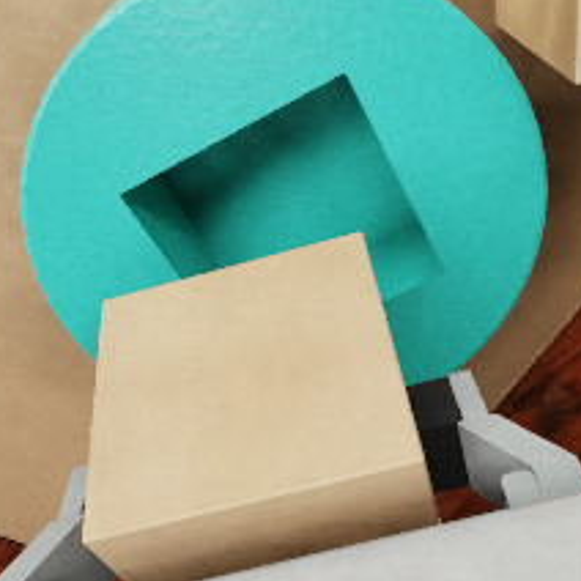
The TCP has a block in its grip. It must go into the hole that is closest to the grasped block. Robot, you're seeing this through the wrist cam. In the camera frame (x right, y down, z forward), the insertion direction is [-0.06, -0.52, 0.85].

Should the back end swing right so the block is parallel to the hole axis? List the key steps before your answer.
Leading end at (266, 345)
50 mm back along its center line: (289, 530)
If it were straight, that would be at (269, 493)
The difference has a component of 17.7 px right
At about 5.05 px/mm, that's 17.7 / 5.05 = 3.5 mm
Its back end leans asin(3.5 / 50) = 4° that way, so its leading end points left
=> No
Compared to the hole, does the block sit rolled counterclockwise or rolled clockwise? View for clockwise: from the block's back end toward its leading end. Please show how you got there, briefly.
Across its leading end, its midline runs from (151, 375) to (383, 314)
Matched to the hole, that would run from (164, 389) to (376, 297)
So it's rolled about 13° clockwise
=> Clockwise
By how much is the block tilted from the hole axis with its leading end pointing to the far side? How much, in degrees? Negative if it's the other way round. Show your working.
If it were straight, the block would be seen about 35° from end-on
It's seen about 50° from end-on
Its back end leans 50 - 35 = 15° to the far side, so its leading end points to the near side
=> -15
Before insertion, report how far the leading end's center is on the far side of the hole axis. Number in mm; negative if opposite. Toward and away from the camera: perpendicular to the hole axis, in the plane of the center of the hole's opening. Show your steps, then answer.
Leading end at (266, 345), hole at (289, 235)
Gap along the axis ≈ 19.2 mm
Pushed straight in, it lands at (265, 304)
Its miss has a component of 68.1 px to the far side
Scale that way ≈ 3.3 px/mm
Offset = 68.1 / 3.3 = 20.6 mm
=> 20.6
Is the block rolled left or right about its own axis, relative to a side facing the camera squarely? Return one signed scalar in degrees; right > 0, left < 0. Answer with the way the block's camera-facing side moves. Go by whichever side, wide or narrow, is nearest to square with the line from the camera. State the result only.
-11
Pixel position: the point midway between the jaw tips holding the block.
(278, 436)
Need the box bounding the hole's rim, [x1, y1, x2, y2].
[119, 71, 445, 367]
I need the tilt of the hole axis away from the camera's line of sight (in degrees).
27 degrees
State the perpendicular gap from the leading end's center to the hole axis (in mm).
21.8 mm
